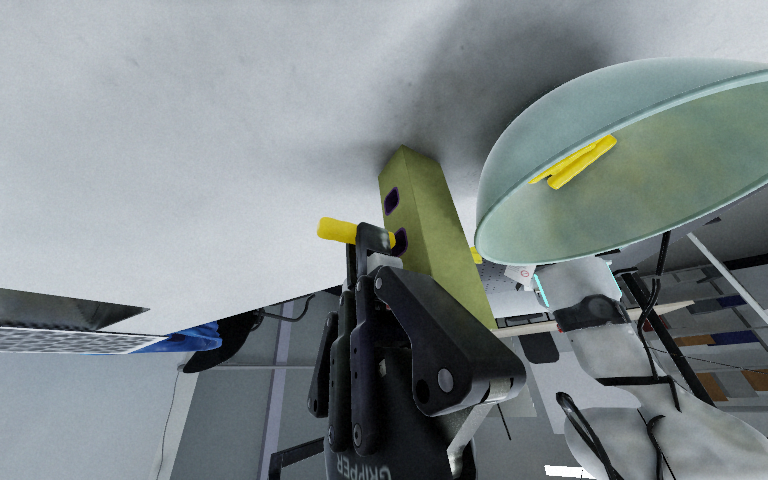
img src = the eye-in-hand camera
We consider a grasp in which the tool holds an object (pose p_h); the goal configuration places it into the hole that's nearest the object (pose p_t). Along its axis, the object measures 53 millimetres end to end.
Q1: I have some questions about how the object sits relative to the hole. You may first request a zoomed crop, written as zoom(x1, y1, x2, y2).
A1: zoom(310, 190, 420, 300)
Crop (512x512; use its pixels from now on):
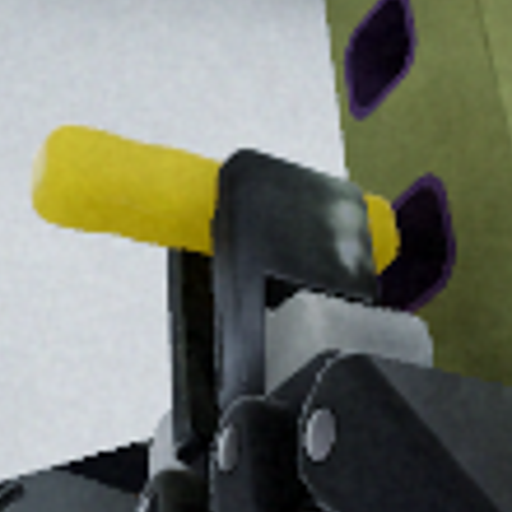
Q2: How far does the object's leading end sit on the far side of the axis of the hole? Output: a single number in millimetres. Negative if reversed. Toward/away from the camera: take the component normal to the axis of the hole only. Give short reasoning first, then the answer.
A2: Leading end at (382, 243), hole at (410, 249)
Gap along the axis ≈ 6.9 mm
Pushed straight in, it lands at (419, 252)
Its miss has a component of 10.0 px to the near side
Scale that way ≈ 3.56 px/mm
Offset = 10.0 / 3.56 = 2.8 mm
So: -2.8
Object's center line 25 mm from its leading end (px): (234, 211)
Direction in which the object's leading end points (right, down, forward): [0.85, 0.19, 0.50]
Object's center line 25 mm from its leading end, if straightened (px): (235, 207)
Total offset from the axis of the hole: 2.8 mm
